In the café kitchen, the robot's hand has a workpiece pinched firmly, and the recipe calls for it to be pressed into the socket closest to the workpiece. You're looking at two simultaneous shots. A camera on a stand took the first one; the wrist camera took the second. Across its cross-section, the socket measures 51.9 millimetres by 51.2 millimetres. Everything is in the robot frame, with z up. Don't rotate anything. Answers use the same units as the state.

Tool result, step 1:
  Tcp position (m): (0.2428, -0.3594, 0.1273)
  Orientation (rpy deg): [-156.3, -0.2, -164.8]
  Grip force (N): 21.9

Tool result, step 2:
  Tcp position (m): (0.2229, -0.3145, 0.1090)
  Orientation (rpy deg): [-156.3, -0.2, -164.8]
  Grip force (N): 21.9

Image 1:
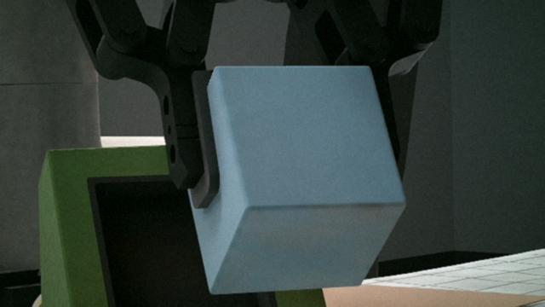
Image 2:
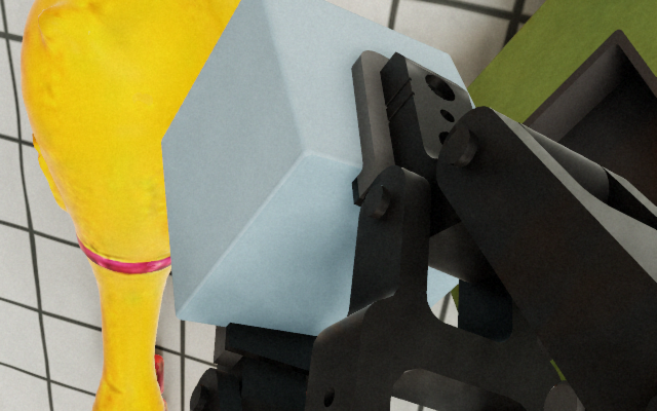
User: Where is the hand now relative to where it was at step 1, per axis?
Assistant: (-0.0199, 0.0449, -0.0183)
